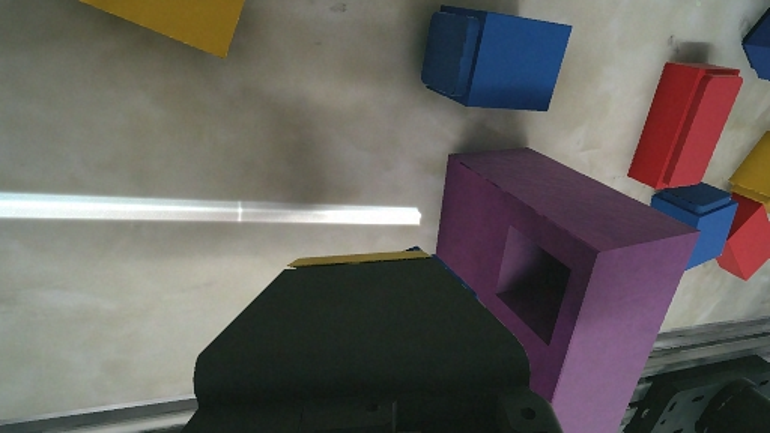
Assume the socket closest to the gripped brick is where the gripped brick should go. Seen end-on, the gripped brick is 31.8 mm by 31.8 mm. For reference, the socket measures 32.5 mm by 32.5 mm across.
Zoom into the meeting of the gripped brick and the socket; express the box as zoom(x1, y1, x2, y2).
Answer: zoom(390, 130, 640, 380)
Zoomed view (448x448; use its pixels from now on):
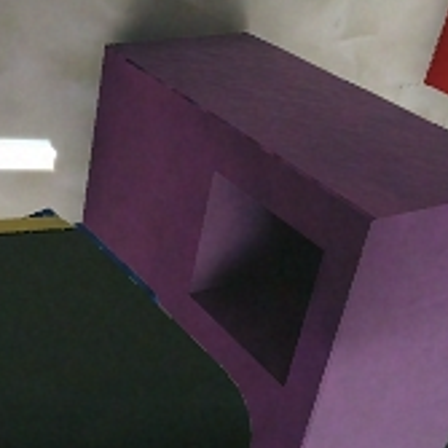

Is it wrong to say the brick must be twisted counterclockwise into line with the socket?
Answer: No

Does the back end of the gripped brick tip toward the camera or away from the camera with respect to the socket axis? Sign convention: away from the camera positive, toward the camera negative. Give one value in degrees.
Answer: -1

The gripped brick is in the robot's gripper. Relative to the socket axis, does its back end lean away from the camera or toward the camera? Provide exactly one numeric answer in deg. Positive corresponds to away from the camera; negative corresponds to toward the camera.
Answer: -1

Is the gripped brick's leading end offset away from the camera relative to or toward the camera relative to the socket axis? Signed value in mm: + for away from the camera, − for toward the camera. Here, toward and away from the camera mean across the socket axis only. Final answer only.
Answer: 4.8

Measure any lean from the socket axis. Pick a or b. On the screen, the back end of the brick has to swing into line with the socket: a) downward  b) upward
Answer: b

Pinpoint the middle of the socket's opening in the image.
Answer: (248, 275)

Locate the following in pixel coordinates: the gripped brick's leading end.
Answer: (110, 305)

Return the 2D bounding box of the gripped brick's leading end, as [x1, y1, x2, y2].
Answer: [68, 215, 163, 397]

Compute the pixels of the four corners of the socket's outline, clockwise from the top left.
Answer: (214, 170), (324, 250), (284, 388), (188, 294)

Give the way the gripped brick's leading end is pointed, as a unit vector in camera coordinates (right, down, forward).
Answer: [0.86, -0.28, 0.42]

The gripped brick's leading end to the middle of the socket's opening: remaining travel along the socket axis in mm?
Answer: 30.2 mm
